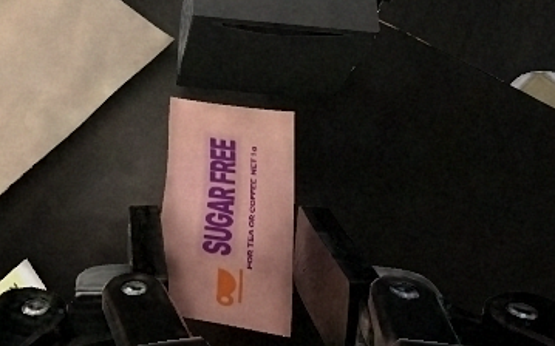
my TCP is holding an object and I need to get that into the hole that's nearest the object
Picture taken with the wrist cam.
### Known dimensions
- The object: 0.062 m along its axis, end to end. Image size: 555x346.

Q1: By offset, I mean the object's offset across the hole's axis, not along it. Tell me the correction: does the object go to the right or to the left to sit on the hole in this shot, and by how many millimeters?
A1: To the right, 14.4 millimeters
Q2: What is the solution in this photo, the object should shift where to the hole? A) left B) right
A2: B
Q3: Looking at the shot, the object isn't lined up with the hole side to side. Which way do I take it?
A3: Right
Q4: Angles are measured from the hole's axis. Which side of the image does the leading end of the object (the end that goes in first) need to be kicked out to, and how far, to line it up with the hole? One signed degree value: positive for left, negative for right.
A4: 2°
